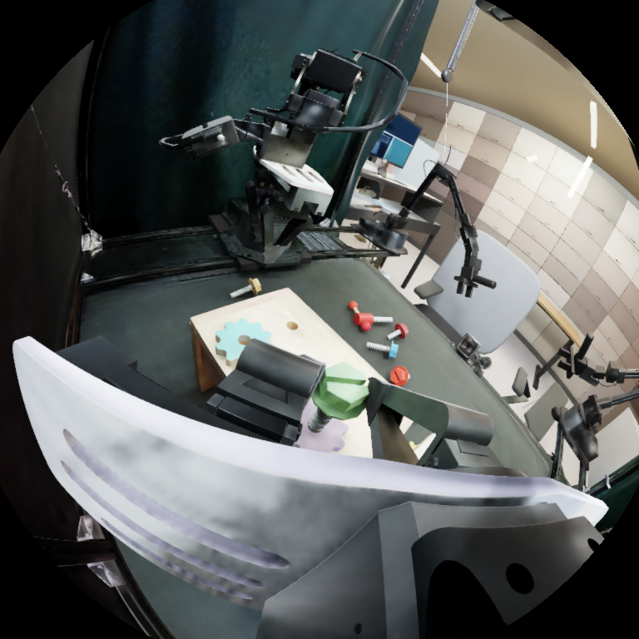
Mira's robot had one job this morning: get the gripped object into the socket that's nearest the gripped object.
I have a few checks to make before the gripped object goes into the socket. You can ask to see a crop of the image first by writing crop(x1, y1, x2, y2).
crop(270, 360, 370, 460)
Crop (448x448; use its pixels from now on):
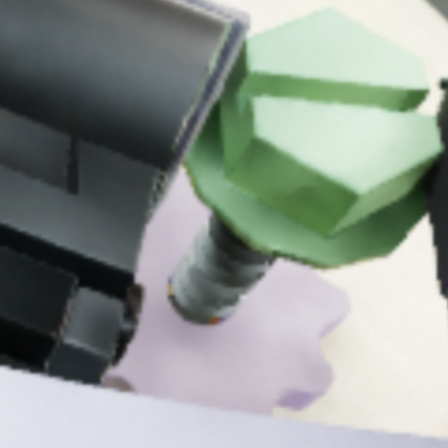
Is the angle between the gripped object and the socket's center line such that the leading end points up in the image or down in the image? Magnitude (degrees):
Down, 0.8°
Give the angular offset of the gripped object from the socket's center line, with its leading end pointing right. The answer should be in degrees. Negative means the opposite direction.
0.2
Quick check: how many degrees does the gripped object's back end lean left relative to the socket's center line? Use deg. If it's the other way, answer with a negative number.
0.2
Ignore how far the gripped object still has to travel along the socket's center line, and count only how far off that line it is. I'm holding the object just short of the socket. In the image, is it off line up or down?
down
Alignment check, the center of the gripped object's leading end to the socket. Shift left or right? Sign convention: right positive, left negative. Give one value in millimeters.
2.0
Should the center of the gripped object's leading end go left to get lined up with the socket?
No
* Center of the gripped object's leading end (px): [201, 288]
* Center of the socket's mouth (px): [202, 292]
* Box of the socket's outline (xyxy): [167, 259, 237, 325]
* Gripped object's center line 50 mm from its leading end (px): [316, 127]
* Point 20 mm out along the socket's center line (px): [241, 242]
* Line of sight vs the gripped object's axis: 29.6°
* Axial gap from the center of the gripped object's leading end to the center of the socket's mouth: 5.8 mm
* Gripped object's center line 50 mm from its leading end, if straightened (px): [317, 132]
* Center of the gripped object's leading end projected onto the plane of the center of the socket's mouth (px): [191, 301]
